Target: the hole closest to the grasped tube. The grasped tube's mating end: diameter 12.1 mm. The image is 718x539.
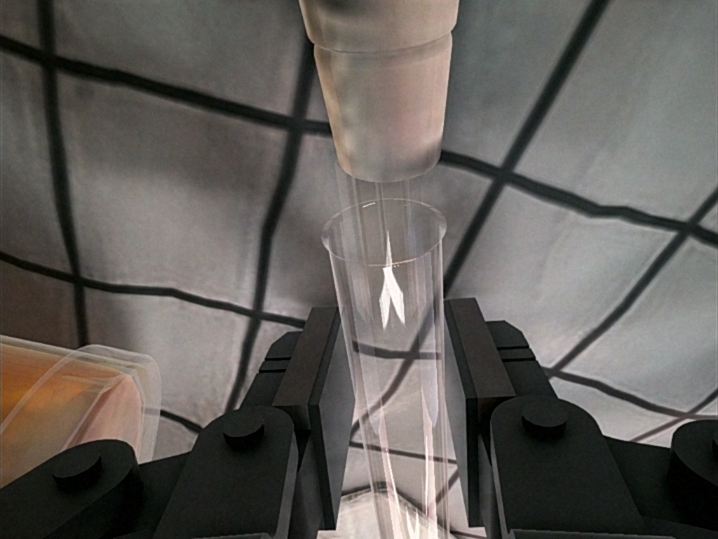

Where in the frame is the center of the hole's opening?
(389, 157)
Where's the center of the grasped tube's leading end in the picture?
(376, 157)
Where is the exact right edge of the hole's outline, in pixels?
(434, 153)
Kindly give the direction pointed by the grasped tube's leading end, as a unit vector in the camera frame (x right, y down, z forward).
[-0.11, -0.81, -0.57]
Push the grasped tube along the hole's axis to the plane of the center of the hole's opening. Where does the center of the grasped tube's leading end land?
(375, 149)
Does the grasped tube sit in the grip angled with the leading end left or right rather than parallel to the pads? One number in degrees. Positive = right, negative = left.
-0.7
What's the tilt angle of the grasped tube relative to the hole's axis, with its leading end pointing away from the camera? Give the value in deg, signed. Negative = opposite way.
4.9
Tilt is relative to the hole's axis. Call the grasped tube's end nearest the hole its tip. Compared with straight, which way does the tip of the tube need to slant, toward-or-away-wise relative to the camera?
Toward the camera
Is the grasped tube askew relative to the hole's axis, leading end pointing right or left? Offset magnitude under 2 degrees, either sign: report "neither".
neither
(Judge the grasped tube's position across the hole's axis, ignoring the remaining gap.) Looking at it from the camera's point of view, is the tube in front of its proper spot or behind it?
behind
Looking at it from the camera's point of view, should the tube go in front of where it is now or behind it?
front
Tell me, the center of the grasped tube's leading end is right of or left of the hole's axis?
left
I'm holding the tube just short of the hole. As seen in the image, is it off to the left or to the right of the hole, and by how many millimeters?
To the left, 1.9 mm
